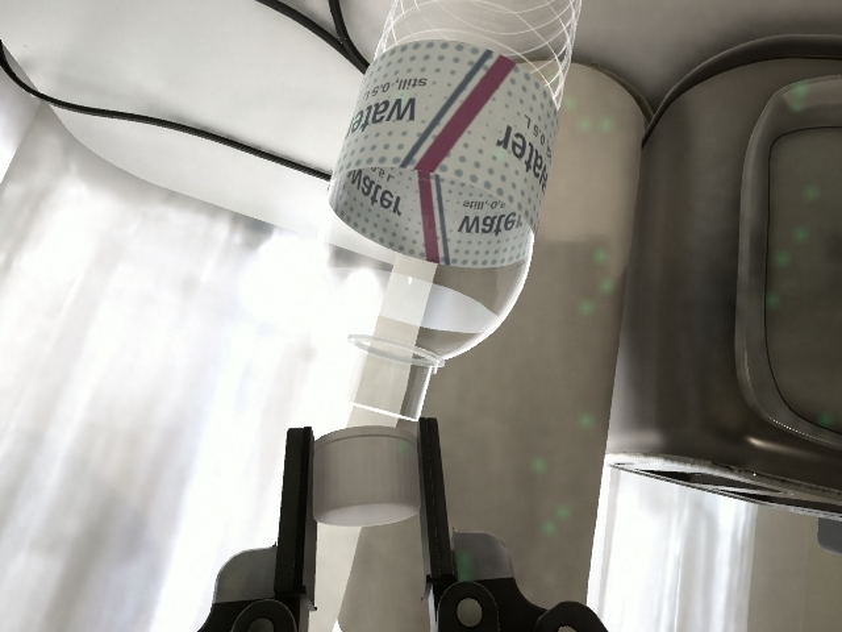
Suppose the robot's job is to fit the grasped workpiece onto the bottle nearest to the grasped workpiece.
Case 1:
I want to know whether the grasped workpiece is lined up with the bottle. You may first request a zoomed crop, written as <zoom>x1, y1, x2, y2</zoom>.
<zoom>280, 360, 470, 550</zoom>
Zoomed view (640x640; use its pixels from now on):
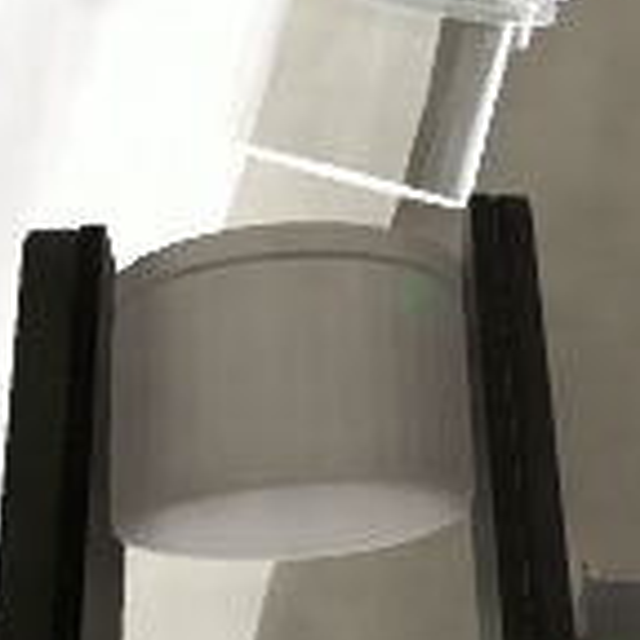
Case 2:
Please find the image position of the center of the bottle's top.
(333, 174)
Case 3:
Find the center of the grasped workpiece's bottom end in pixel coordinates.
(287, 286)
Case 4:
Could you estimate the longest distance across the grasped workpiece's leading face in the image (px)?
350
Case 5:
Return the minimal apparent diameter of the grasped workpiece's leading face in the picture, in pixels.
118
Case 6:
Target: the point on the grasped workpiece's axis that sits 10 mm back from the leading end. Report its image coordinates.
(291, 413)
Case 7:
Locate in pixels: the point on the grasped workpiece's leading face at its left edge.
(109, 291)
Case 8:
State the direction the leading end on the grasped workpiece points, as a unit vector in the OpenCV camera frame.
[-0.09, -0.84, 0.54]
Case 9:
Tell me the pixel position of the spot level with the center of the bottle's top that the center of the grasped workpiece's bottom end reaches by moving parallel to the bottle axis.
(318, 169)
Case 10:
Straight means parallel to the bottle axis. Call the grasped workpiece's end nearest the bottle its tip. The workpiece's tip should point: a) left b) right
b
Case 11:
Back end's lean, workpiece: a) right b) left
a
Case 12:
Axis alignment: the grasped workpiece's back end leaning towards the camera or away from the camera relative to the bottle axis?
Towards
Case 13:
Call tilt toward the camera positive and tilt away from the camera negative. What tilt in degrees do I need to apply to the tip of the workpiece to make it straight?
+22°
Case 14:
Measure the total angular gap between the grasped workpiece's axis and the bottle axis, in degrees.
27
